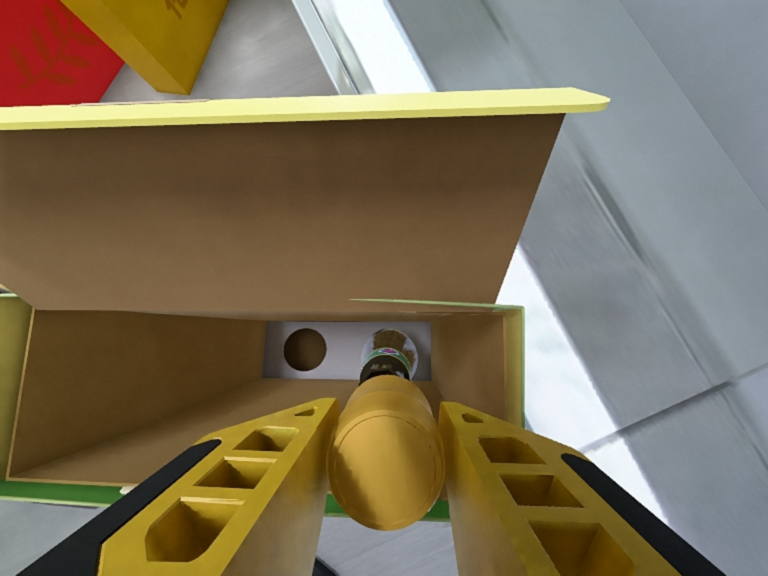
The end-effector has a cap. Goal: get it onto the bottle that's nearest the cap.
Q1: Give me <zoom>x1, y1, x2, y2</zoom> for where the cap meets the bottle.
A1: <zoom>300, 340, 470, 510</zoom>
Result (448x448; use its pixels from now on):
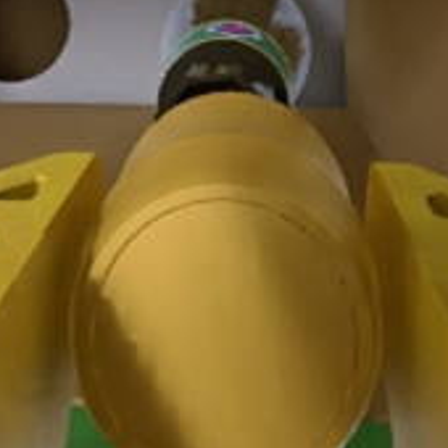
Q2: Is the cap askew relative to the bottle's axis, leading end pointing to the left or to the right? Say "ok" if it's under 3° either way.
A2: ok
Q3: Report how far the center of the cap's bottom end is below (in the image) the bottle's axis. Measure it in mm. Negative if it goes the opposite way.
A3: -1.7
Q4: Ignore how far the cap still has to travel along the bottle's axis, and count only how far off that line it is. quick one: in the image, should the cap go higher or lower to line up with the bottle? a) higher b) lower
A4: b
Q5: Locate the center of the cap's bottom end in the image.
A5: (232, 209)
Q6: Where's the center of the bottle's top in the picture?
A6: (216, 137)
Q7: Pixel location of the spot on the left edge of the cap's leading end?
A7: (117, 207)
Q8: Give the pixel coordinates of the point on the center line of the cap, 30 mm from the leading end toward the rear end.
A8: (224, 318)
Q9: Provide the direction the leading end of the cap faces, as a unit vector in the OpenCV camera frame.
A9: [0.04, 0.11, 0.99]
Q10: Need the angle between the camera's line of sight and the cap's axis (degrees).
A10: 20°
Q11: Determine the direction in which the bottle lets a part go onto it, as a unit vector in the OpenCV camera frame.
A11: [0.05, 0.13, 0.99]
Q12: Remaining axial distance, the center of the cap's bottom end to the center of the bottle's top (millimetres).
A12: Hard to tell from nearly end-on: about 42 to 59 mm. A look from the side would help.
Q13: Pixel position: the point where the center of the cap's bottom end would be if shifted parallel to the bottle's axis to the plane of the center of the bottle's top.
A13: (239, 129)
